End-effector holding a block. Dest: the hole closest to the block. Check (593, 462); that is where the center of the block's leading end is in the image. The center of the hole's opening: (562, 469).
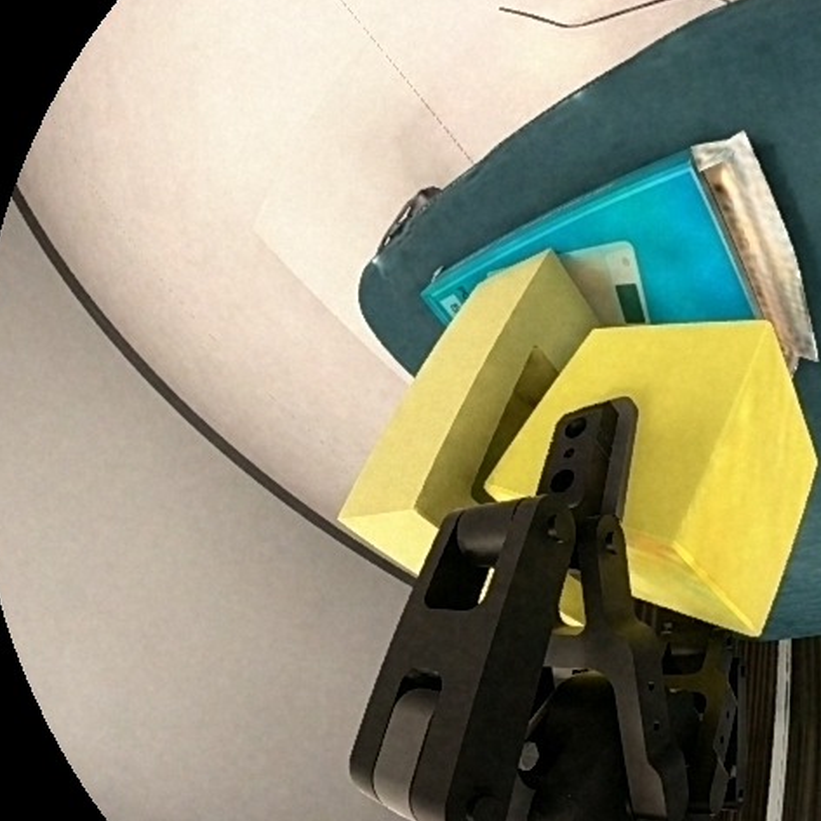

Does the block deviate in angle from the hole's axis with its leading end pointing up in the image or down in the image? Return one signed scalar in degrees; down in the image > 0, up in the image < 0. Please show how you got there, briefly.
Leading end at (593, 462)
50 mm back along its center line: (710, 481)
If it were straight, that would be at (721, 437)
The difference has a component of 39.6 px down in the image
At about 3.11 px/mm, that's 39.6 / 3.11 = 12.7 mm
Its back end leans asin(12.7 / 50) = 15° that way, so its leading end points up in the image
So: -15

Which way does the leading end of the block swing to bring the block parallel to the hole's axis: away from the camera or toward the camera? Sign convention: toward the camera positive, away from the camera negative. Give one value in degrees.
13

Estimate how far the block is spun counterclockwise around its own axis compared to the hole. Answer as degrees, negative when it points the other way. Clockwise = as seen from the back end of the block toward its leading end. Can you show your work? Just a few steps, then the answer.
Across its leading end, its midline runs from (547, 543) to (634, 393)
Matched to the hole, that would run from (547, 543) to (634, 393)
So it's rolled about 0°
So: 0

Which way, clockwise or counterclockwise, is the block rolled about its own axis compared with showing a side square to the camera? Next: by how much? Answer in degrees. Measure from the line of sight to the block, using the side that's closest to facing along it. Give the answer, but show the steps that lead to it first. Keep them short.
Across its leading end, its midline runs from (547, 543) to (634, 393)
Square to the camera, that would run from (579, 554) to (609, 371)
So it's rolled about 29° clockwise
So: clockwise, 29 degrees

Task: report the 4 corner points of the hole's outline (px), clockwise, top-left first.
(534, 341), (621, 452), (593, 592), (468, 495)

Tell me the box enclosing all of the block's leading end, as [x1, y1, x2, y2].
[479, 327, 670, 583]

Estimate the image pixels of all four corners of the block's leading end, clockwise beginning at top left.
(589, 327), (670, 446), (600, 583), (479, 486)

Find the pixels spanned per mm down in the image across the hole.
2.6

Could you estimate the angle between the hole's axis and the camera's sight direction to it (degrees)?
55 degrees

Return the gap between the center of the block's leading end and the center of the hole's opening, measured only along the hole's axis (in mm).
14.7 mm

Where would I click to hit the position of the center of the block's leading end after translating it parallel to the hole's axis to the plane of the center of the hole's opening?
(562, 468)

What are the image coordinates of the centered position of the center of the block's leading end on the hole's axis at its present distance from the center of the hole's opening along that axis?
(593, 463)
